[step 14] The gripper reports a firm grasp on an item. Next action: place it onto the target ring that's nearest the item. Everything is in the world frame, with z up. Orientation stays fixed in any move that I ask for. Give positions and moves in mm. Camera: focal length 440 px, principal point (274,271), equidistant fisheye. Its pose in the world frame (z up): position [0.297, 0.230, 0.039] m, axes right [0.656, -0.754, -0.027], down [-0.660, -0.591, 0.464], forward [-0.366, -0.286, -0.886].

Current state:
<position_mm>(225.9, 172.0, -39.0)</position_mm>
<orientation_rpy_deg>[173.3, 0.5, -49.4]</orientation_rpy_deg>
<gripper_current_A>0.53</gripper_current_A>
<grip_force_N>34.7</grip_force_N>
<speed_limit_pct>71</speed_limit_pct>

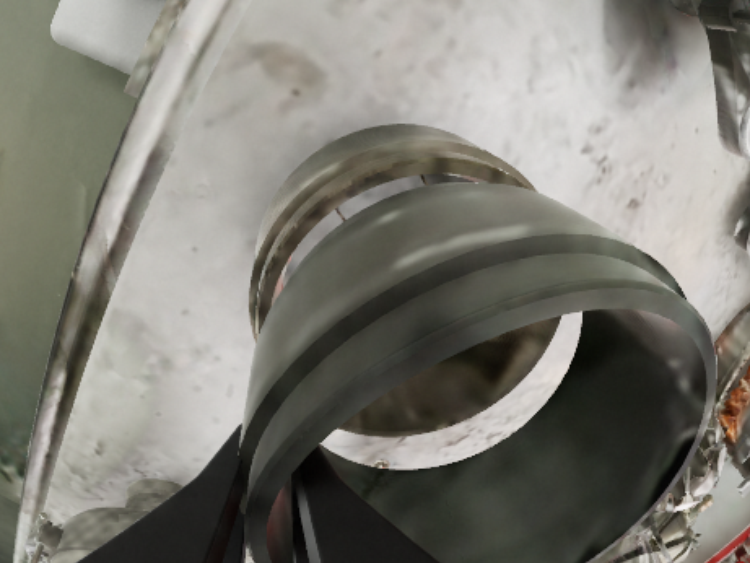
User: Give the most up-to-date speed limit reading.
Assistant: 71%
